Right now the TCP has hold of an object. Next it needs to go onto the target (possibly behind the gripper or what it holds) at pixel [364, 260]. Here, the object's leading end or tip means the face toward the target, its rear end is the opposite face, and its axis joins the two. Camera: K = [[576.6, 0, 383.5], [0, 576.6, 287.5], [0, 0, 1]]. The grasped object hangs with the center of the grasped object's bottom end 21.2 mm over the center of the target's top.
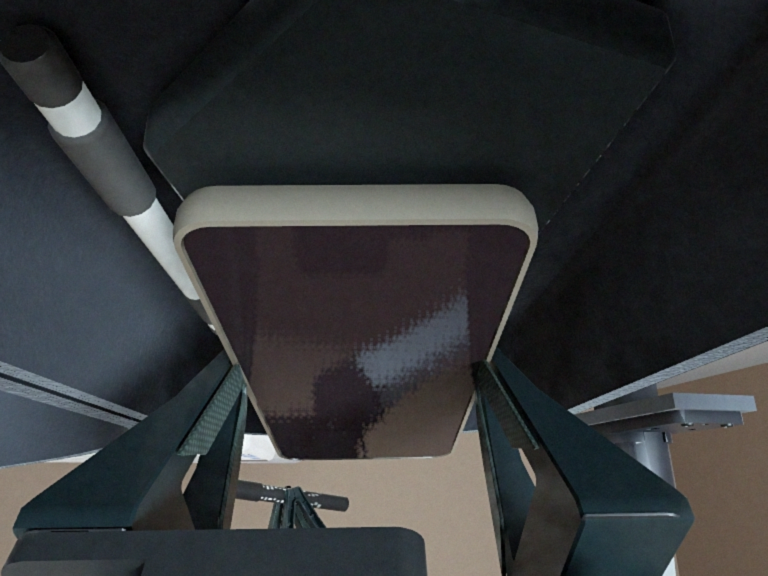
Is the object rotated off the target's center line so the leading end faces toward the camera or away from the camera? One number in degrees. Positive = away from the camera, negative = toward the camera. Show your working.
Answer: Leading end at (363, 356)
10 mm back along its center line: (363, 386)
If it were straight, that would be at (363, 388)
The difference has a component of 1.2 px toward the camera
At about 0.58 px/mm, that's 1.2 / 0.58 = 2.1 mm
Its rear end leans asin(2.1 / 10) = 12° that way, so its leading end points away from the camera
Final answer: 12
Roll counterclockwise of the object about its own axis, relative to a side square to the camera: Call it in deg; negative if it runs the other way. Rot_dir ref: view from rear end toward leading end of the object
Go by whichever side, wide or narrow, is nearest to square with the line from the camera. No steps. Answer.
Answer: 1
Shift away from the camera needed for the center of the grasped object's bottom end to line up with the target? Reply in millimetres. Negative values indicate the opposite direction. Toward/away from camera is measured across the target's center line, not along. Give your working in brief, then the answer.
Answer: Leading end at (363, 356), target at (364, 260)
Gap along the axis ≈ 21.2 mm
Pushed straight on, it lands at (363, 292)
Its miss has a component of 31.8 px away from the camera
Scale that way ≈ 1.18 px/mm
Offset = 31.8 / 1.18 = 26.9 mm
Final answer: -26.9
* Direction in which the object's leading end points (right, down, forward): [-0.02, -0.85, 0.53]
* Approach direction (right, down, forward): [-0.01, -0.94, 0.34]
